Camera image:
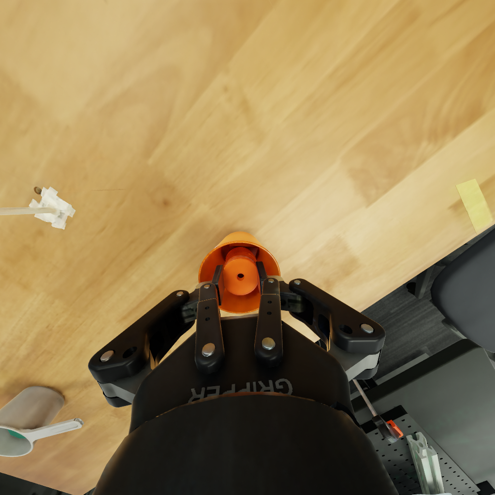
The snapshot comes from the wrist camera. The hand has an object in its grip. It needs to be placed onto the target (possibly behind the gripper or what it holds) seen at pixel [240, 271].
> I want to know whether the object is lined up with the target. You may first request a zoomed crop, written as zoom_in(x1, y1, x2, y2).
zoom_in(190, 220, 290, 320)
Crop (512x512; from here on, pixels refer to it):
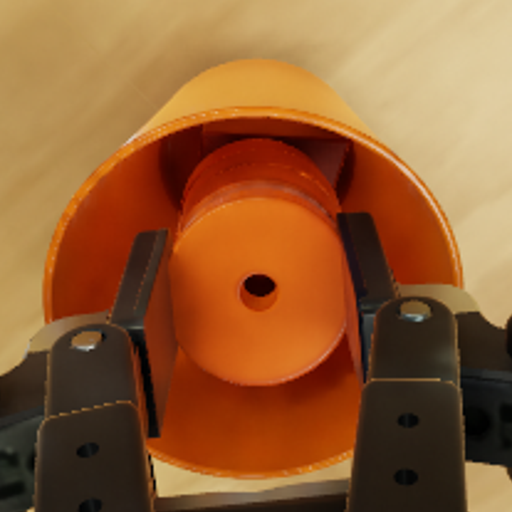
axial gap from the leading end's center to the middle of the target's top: 7.4 mm
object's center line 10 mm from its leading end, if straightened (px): (260, 304)
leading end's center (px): (260, 278)
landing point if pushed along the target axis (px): (260, 261)

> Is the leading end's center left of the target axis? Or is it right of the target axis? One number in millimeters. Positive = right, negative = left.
-0.1

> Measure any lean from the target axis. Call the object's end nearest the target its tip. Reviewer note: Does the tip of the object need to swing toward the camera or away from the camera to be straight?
The tip needs to swing 13° toward the camera.

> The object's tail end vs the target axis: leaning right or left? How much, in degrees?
left, 1°
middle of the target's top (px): (260, 262)
